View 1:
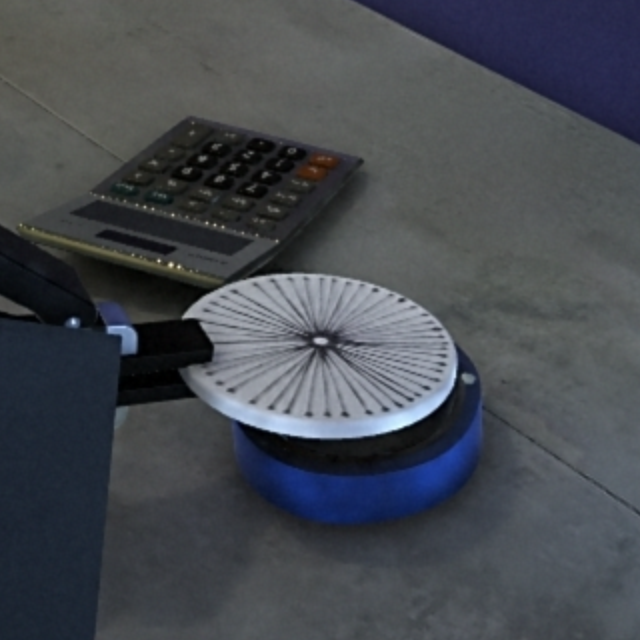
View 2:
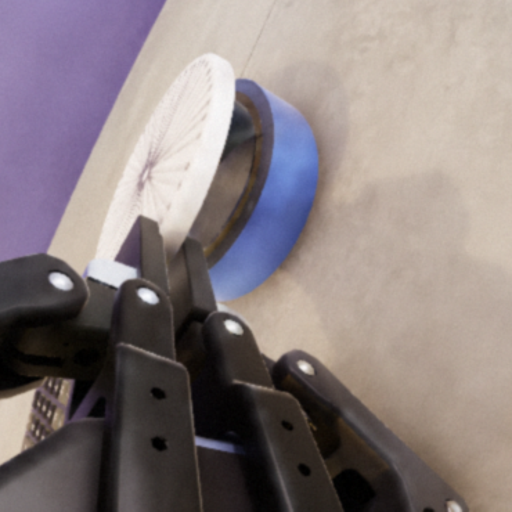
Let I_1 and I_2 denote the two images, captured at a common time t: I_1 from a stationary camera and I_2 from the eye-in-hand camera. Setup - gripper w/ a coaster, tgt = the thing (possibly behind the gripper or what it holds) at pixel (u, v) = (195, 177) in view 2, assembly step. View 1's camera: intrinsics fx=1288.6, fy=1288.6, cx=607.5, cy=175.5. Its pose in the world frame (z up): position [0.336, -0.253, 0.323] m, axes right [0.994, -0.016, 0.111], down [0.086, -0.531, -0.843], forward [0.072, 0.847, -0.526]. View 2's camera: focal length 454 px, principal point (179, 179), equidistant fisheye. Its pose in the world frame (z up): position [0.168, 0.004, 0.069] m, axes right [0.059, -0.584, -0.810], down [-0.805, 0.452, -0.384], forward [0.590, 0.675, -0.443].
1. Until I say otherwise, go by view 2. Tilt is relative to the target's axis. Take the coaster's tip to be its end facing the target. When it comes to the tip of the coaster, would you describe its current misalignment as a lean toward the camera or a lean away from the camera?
Toward
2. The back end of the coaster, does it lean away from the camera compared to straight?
Yes
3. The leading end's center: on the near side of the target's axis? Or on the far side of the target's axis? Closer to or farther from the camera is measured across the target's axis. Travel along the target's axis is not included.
Near side
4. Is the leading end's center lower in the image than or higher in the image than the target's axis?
Lower
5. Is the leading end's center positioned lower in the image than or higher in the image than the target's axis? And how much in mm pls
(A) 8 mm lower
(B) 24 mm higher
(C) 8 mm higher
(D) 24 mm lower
A
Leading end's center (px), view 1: (318, 358)
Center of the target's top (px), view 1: (359, 388)
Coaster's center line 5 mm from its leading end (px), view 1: (320, 347)
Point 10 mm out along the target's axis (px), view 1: (359, 369)
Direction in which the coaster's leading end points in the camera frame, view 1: [-0.21, 0.90, 0.39]
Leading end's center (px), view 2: (163, 183)
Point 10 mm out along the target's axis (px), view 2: (176, 168)
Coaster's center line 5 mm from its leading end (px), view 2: (151, 178)
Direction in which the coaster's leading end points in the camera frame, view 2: [0.88, 0.40, 0.28]
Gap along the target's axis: 19 mm
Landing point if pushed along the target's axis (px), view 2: (202, 201)
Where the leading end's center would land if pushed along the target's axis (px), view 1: (318, 395)
